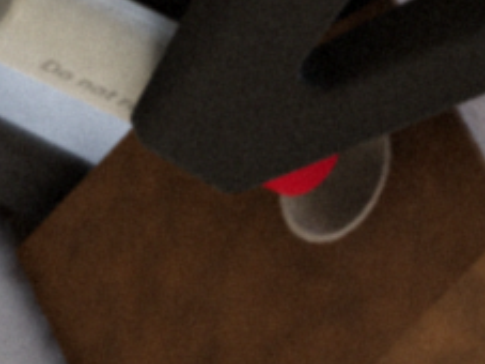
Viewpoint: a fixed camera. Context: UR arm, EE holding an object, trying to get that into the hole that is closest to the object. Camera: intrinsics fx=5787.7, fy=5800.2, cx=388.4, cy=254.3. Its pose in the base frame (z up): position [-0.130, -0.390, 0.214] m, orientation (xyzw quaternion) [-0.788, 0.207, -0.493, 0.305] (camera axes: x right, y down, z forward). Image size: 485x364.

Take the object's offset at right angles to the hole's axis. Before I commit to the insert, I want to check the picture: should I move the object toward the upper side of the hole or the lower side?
Move it toward the lower side in the picture.
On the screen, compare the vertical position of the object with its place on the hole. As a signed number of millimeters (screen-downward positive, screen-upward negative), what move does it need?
+1.1 mm
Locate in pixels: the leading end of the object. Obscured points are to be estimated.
x=314, y=149
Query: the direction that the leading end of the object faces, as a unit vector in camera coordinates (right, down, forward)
[0.65, 0.30, 0.69]
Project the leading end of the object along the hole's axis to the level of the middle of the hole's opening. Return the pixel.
x=347, y=165
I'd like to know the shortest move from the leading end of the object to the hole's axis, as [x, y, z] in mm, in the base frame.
[0.3, 0.6, -1.5]
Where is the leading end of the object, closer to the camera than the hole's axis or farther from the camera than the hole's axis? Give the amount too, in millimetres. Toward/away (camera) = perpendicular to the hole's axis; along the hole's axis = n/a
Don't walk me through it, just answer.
1.3 mm closer
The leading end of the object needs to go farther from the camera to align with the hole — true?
yes
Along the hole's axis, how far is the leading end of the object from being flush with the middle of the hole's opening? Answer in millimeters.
4.7 mm
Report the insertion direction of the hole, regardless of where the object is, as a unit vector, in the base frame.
[0.90, -0.44, 0.00]
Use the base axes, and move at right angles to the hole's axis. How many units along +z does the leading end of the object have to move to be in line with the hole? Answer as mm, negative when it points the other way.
-1.5
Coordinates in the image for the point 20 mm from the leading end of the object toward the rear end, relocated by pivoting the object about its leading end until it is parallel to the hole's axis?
x=168, y=81
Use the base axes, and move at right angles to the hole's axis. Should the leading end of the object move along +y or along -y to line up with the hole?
+y
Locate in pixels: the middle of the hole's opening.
x=334, y=171
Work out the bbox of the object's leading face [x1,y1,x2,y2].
[274, 99, 354, 199]
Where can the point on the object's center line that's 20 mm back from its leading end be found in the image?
x=169, y=80
